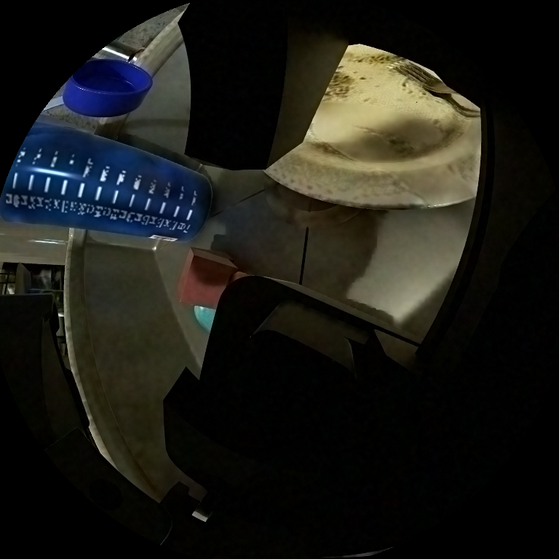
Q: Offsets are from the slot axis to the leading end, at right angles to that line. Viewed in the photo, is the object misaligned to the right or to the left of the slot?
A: Right
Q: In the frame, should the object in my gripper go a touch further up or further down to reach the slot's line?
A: down
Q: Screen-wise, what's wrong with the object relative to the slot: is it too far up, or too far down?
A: It's too far up on the screen.
